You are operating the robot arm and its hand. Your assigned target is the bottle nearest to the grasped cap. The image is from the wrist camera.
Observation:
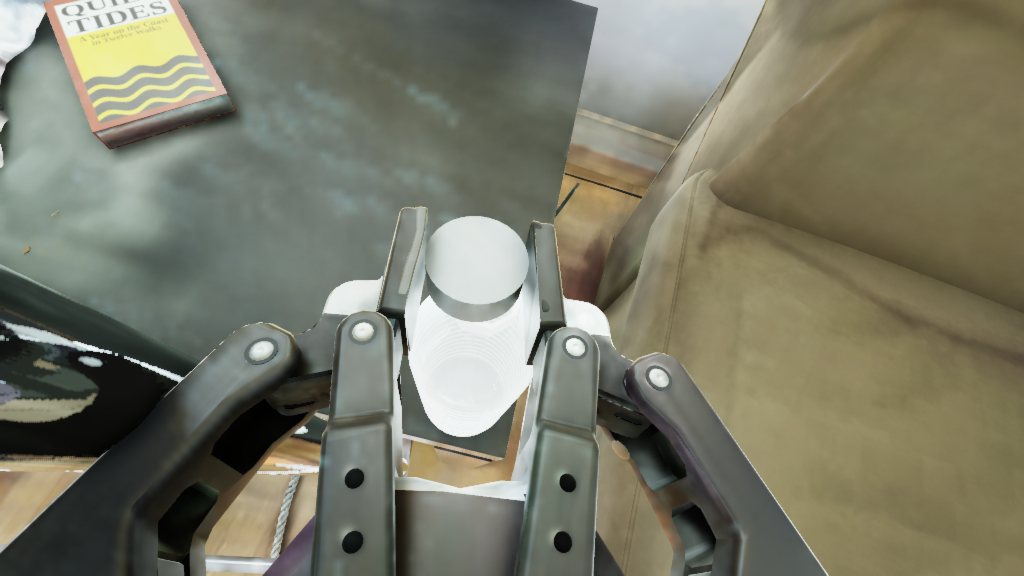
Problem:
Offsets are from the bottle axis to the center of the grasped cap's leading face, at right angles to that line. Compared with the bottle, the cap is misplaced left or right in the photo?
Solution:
Left

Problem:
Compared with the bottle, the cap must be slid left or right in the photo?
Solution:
Right

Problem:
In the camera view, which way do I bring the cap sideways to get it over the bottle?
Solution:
To the right

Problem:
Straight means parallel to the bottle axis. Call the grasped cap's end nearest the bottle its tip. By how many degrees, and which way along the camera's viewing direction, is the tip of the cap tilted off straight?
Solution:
4° toward the camera
